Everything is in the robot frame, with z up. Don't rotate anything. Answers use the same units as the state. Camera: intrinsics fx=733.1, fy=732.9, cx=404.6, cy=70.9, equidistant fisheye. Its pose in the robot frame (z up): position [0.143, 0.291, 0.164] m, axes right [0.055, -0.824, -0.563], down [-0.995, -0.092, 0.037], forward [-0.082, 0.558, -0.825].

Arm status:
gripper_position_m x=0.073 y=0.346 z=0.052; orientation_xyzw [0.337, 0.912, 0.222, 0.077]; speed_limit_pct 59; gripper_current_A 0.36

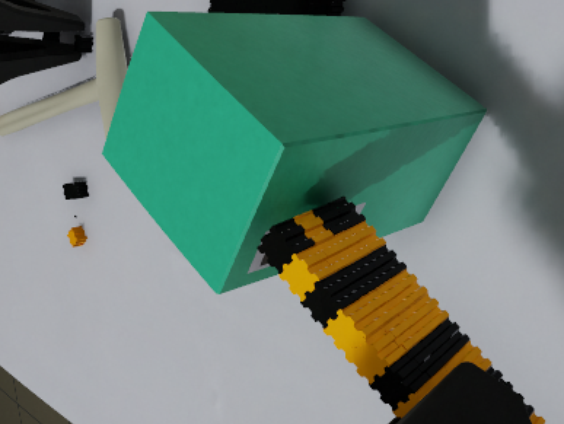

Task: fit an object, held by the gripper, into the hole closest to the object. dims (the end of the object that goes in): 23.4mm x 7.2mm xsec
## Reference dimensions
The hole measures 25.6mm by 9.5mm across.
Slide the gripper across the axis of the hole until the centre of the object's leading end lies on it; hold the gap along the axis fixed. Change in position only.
x=-0.008 y=0.004 z=-0.010
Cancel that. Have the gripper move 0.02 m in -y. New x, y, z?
x=0.073 y=0.326 z=0.052
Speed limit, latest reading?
59%
